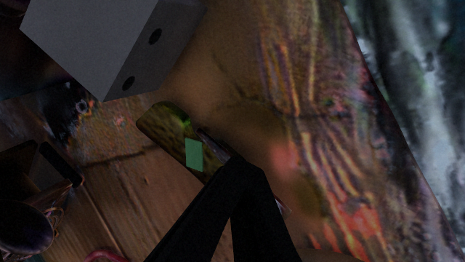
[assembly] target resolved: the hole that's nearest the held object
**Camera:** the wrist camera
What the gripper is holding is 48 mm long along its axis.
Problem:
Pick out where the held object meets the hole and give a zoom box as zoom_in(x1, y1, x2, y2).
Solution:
zoom_in(50, 0, 230, 180)
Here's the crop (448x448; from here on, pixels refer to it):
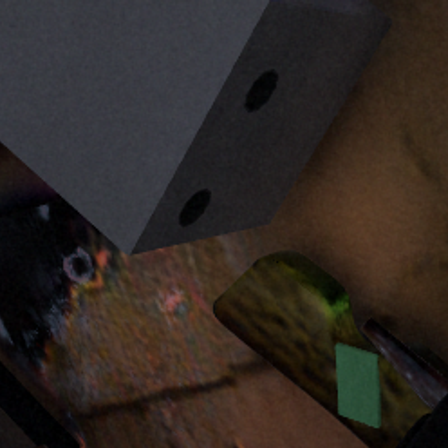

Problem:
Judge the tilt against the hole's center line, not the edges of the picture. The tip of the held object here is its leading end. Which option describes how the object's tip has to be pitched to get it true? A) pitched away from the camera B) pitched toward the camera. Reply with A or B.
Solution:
A

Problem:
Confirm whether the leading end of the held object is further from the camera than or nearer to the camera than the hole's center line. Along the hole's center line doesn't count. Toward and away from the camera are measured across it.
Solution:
nearer

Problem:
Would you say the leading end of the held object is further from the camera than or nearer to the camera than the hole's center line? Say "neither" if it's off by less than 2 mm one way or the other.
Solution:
nearer

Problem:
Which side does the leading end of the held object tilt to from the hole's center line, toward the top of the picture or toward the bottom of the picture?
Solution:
up
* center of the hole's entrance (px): (194, 207)
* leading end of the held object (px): (365, 322)
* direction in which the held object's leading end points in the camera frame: [-0.72, -0.69, -0.04]
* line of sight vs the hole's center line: 66 degrees
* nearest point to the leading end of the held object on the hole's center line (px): (350, 344)
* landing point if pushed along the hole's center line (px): (206, 184)
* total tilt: 11 degrees
